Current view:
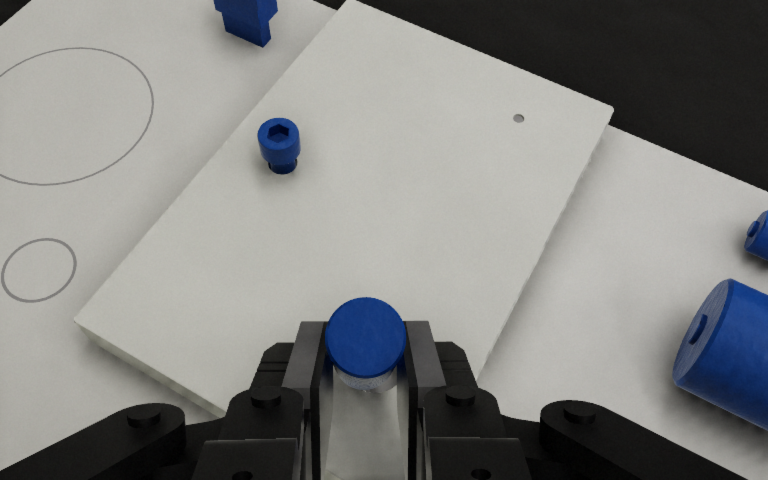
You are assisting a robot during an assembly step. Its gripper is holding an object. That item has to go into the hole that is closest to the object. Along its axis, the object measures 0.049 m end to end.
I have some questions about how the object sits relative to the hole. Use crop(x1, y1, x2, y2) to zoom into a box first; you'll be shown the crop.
crop(220, 200, 500, 480)
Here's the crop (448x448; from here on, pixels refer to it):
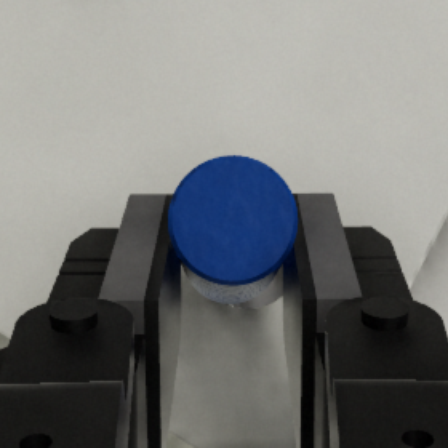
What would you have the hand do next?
Swing the object's upper end 15.8° away from the camera, pivoting on its lower end. Move the object 2.8 mm right and 1.5 mm away from the camera. Then push it straight in.
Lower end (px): (230, 254)
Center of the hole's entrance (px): (247, 258)
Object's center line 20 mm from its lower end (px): (231, 242)
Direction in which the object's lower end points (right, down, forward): [-0.03, 0.25, 0.97]
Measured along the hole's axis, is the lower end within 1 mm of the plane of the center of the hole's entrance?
No
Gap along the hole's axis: 6.0 mm
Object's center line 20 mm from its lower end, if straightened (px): (230, 205)
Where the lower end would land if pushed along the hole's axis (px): (230, 267)
